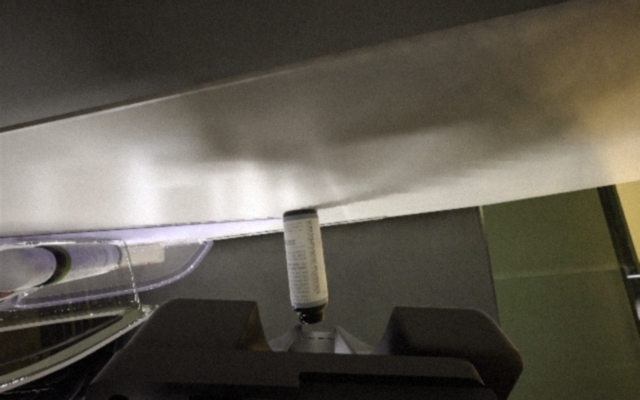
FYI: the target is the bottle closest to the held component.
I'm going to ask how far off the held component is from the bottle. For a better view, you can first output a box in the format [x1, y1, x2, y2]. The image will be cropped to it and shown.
[260, 280, 360, 380]
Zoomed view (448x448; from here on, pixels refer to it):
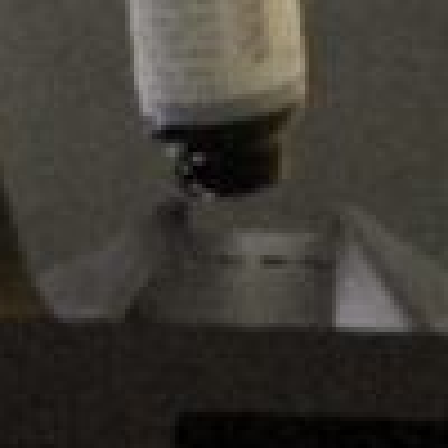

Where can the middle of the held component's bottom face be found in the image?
(261, 234)

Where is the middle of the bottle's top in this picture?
(232, 175)

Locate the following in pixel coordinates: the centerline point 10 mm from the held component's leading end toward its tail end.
(258, 319)

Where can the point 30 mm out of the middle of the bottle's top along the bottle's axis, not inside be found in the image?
(257, 401)

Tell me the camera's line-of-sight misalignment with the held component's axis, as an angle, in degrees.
88.8

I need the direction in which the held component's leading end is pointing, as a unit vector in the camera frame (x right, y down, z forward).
[0.04, -0.86, 0.51]

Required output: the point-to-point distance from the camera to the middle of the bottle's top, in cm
16.7 cm

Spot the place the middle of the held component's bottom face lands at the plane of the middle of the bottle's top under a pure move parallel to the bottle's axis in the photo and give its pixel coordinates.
(254, 177)

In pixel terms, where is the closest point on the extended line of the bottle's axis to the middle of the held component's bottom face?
(239, 231)

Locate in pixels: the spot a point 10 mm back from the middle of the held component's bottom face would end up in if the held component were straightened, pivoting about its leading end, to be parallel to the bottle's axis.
(269, 310)

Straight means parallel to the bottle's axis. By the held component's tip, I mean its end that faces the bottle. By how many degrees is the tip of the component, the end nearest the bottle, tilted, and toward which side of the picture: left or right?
9.9° to the right

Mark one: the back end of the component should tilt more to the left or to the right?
right

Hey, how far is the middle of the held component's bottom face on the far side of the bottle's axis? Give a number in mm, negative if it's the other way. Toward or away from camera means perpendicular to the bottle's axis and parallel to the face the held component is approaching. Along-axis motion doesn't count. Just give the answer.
-2

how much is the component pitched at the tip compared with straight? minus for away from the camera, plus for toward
-23.1°
